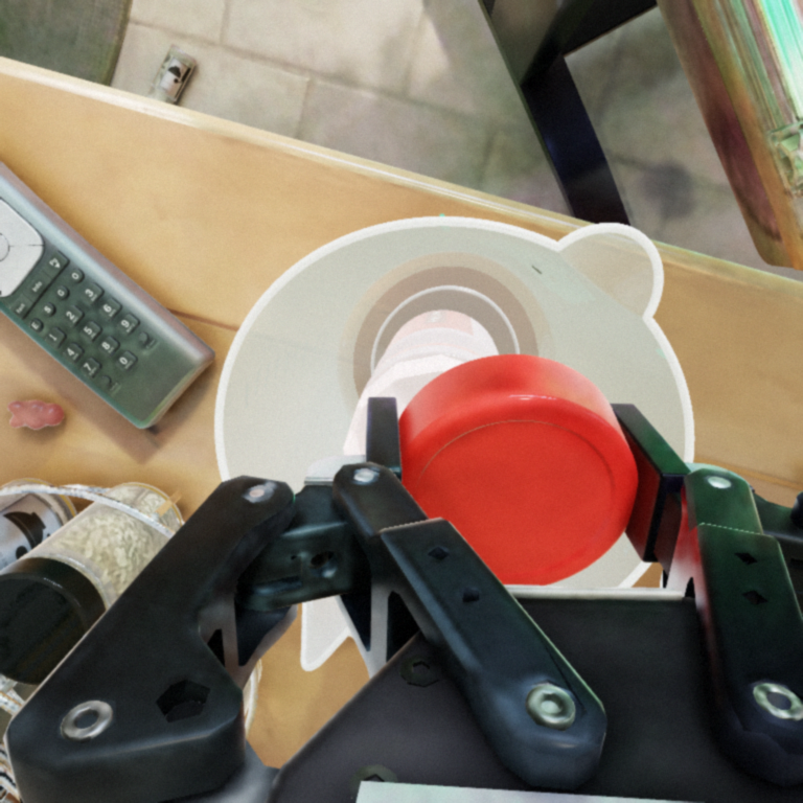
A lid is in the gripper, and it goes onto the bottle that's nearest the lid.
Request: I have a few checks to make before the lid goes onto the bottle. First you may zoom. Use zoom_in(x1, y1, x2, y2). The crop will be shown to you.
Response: zoom_in(280, 150, 780, 650)
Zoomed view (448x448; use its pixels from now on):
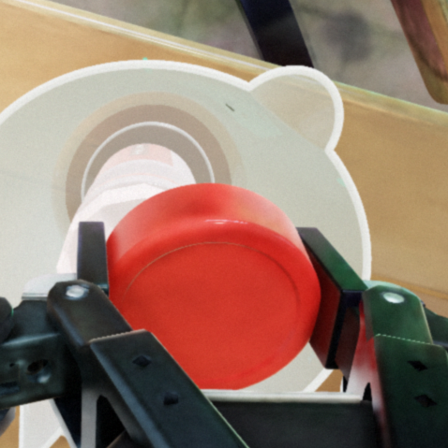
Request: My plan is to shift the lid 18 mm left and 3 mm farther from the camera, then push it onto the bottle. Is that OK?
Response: No. Tilt the lid's rear end 16.2° closer to the camera, pivoting on its leading end. Then make that move, and slide it straight on.
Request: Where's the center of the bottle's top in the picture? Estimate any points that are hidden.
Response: x=137, y=273
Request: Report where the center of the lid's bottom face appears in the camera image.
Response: x=200, y=272
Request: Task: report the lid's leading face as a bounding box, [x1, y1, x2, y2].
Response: [99, 182, 302, 348]
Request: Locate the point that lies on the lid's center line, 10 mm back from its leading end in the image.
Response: x=205, y=294
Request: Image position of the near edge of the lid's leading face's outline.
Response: x=194, y=181
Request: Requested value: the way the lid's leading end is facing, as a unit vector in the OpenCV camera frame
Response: [0.01, -0.50, 0.86]
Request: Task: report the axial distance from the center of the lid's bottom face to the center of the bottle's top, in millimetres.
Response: 13
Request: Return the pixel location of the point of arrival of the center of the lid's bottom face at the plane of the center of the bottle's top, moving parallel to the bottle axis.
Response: x=196, y=257
